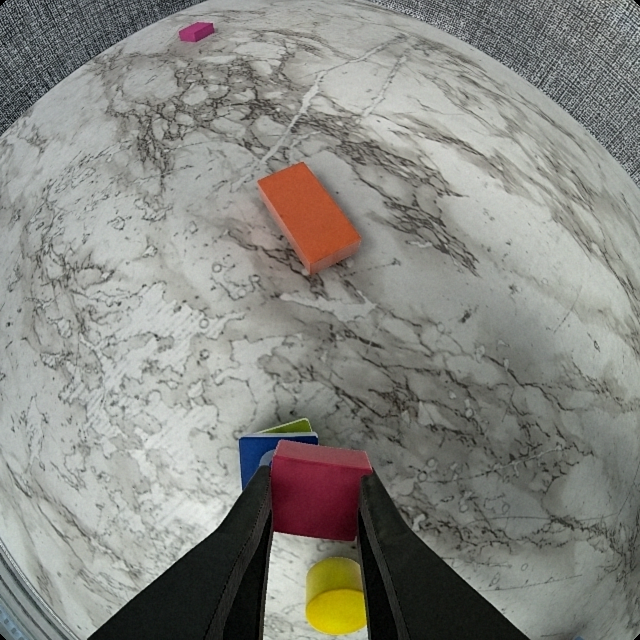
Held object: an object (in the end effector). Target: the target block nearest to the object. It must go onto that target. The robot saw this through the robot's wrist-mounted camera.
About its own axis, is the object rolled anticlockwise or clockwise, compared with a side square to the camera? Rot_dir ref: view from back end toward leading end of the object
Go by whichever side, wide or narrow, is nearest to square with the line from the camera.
clockwise
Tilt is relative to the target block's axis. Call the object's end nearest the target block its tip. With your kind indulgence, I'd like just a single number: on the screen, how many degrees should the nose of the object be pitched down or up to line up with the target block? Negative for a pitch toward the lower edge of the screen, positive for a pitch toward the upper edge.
-13°
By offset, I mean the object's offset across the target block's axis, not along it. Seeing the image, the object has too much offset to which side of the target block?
The right
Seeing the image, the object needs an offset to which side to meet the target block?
The left
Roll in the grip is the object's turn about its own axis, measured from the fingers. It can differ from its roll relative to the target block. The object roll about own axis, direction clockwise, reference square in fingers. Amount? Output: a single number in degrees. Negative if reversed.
10
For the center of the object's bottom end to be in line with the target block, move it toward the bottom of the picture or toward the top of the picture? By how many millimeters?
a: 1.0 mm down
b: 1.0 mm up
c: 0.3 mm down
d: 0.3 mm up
b
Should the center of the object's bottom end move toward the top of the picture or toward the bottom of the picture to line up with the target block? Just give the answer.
up
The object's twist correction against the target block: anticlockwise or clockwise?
The twist correction is anticlockwise.
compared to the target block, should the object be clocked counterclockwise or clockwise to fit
counterclockwise
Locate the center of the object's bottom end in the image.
(316, 481)
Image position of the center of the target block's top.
(279, 475)
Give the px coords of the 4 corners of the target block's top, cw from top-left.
(237, 437), (318, 435), (322, 509), (243, 510)
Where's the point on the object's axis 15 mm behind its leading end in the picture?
(315, 503)
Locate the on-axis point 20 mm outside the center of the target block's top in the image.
(273, 489)
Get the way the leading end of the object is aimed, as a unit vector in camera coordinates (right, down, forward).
[0.01, 0.02, 1.00]
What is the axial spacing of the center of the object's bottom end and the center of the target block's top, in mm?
5.1 mm
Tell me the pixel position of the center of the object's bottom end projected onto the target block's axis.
(278, 478)
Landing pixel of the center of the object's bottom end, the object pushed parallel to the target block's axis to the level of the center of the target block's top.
(316, 478)
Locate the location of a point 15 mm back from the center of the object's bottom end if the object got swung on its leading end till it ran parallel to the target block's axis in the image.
(318, 493)
